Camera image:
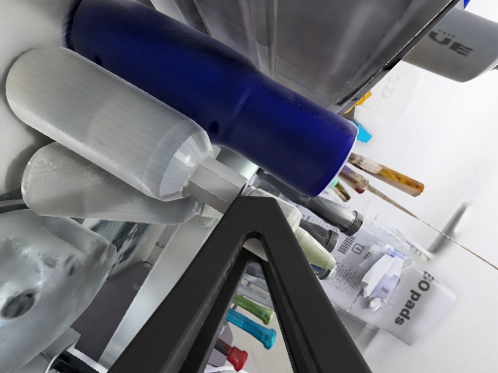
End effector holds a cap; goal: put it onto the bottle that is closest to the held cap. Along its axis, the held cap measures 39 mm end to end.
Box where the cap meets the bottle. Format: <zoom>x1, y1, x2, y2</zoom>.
<zoom>170, 120, 350, 300</zoom>
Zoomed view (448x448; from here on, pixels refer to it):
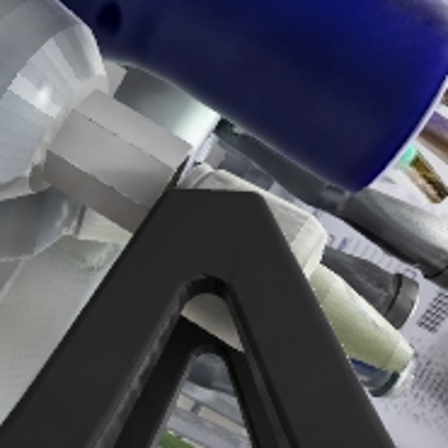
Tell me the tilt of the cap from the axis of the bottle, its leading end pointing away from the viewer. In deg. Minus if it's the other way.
15
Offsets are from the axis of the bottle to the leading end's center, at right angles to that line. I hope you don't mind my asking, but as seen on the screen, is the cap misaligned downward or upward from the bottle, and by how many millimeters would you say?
Downward, 4.0 mm
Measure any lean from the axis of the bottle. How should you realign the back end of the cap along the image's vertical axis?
Tilt it down
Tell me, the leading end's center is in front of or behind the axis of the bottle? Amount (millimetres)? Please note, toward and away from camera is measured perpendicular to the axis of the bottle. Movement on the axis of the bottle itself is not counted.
Can't tell exactly from this view: probably between 15.0 mm in front and 4.0 mm behind. I'd look again from closer, or from another side.
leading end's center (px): (176, 225)
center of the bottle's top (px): (167, 191)
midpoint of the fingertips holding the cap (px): (213, 231)
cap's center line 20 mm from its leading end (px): (287, 287)
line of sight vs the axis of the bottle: 85 degrees
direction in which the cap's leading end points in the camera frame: [-0.85, -0.43, 0.31]
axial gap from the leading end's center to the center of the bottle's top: 4.1 mm
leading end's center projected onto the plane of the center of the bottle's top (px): (154, 212)
